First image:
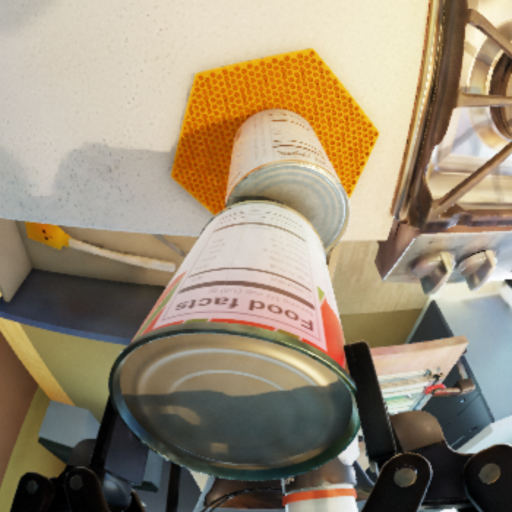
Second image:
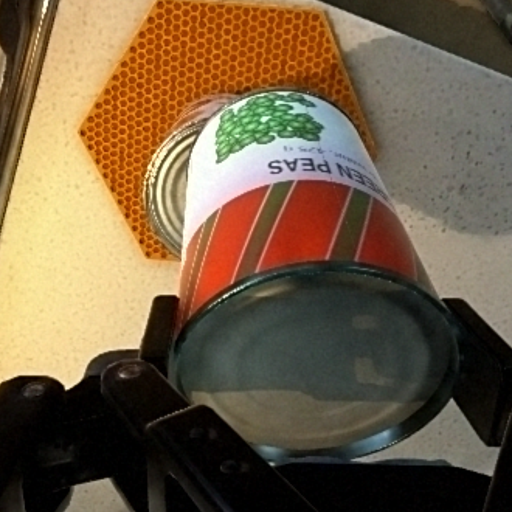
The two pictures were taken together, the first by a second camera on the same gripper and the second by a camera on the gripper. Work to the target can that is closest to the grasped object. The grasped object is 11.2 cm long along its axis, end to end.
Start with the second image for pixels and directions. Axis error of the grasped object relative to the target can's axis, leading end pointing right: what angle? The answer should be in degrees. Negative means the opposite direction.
-1.0
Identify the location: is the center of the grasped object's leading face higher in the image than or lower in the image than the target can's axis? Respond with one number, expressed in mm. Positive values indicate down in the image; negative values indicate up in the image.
-15.0
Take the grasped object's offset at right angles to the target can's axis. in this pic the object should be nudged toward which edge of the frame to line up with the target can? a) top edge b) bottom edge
b
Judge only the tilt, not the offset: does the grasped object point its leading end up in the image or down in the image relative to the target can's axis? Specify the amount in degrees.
Up, 15.8 degrees
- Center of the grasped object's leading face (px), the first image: x=259, y=263
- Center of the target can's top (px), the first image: x=288, y=220
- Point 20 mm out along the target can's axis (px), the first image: x=291, y=241
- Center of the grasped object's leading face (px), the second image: x=275, y=172
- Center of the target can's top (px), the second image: x=223, y=198
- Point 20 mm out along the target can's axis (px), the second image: x=223, y=211
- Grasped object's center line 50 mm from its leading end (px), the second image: x=288, y=241
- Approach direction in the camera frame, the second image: [0.03, -0.34, 0.94]
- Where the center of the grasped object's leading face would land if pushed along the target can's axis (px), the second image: x=272, y=166
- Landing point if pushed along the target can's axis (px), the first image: x=259, y=249
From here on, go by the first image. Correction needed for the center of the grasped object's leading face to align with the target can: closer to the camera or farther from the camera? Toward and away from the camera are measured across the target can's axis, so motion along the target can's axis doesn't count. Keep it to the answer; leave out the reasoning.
Closer
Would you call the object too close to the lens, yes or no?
No
